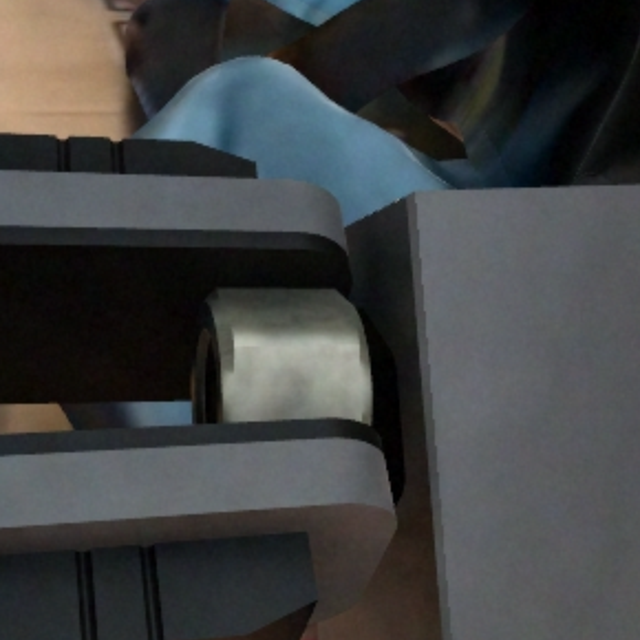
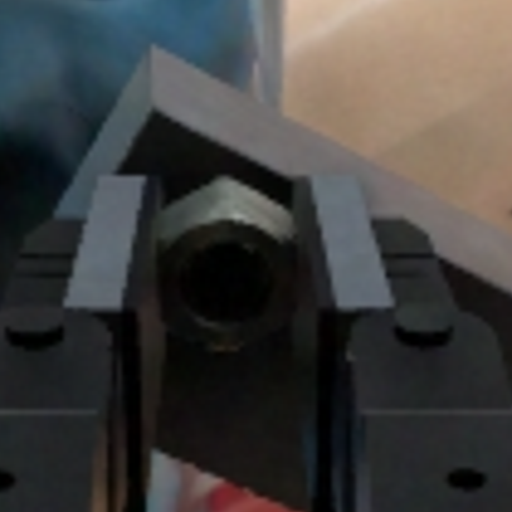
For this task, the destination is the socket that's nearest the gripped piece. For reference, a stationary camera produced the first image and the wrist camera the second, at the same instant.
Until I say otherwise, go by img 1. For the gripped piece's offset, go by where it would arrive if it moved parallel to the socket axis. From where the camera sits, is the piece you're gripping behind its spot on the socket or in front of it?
In front
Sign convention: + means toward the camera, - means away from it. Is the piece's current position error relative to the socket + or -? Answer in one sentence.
The error is +.
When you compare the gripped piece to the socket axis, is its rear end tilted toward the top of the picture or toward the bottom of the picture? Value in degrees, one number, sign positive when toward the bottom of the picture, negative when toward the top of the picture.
-3.1
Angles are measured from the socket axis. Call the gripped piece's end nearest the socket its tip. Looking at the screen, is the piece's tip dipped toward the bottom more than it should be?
Yes
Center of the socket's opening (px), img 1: (368, 421)
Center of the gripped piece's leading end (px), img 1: (346, 394)
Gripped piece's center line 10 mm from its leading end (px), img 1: (218, 397)
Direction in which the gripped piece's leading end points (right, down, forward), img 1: [0.94, -0.02, 0.34]
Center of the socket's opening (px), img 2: (219, 279)
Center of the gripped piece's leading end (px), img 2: (224, 245)
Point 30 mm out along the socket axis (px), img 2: (238, 405)
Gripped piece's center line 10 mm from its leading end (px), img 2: (225, 280)
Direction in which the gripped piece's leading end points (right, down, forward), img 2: [-0.03, -0.26, 0.96]
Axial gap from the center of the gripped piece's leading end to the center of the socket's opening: 3.1 mm
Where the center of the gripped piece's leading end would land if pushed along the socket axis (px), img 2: (223, 234)
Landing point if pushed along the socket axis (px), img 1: (384, 391)
